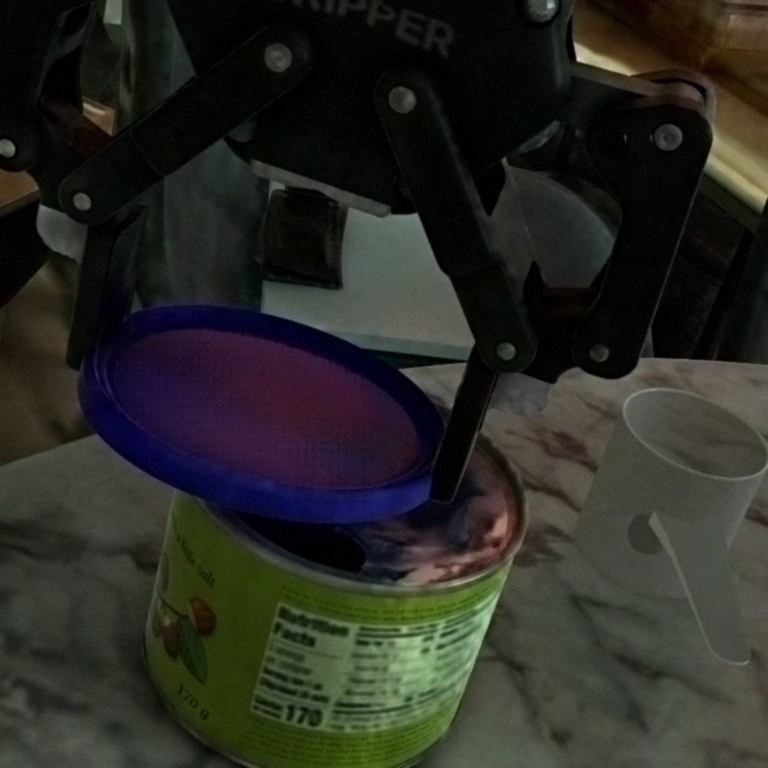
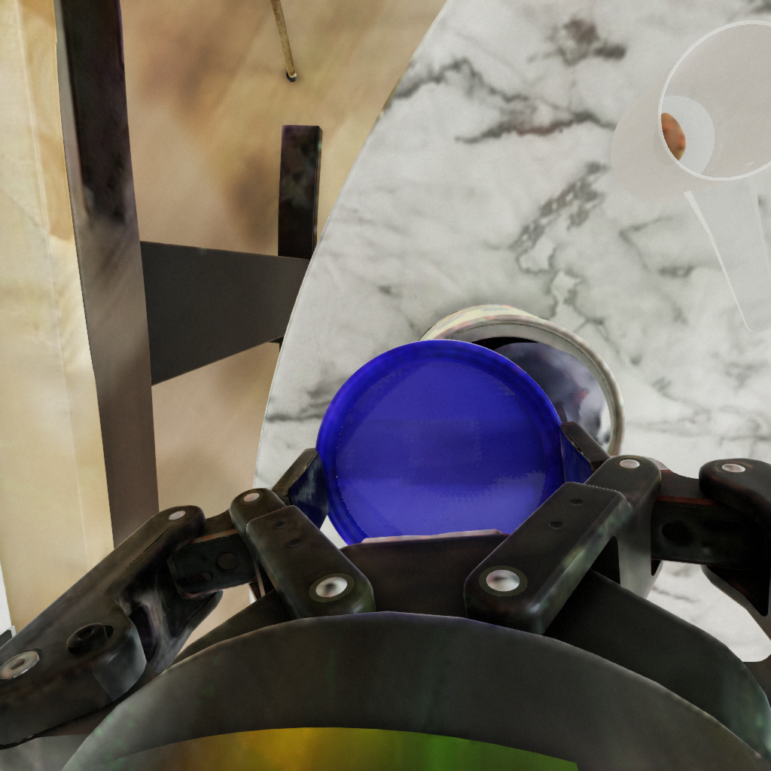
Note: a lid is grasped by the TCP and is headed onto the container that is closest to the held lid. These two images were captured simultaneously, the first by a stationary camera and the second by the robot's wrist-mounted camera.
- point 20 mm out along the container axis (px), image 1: (378, 399)
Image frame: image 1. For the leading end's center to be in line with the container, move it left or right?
right
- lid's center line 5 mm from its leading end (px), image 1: (269, 400)
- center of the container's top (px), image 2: (501, 432)
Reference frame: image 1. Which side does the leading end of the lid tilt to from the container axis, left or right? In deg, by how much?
left, 2.1°
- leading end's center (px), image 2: (437, 463)
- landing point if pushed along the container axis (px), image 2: (438, 454)
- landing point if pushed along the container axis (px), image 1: (257, 448)
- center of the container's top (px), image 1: (358, 468)
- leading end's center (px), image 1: (264, 419)
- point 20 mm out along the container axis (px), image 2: (509, 453)
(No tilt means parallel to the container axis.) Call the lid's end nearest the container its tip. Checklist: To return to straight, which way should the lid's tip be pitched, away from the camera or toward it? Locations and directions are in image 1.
The tip should be pitched 6.9° away from the camera.
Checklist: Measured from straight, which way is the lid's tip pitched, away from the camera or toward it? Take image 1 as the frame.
The tip is pitched 6.9° toward the camera.
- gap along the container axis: 0.85 cm
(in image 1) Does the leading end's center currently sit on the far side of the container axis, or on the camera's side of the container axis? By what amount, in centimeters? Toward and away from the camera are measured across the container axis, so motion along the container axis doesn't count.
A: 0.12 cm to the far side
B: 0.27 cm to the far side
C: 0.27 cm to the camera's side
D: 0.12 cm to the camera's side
C
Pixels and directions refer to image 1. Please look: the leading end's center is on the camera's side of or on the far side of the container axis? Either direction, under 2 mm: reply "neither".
camera's side
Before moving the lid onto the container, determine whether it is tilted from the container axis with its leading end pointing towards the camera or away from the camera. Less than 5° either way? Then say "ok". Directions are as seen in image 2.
away
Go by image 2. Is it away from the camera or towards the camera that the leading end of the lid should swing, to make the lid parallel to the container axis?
towards
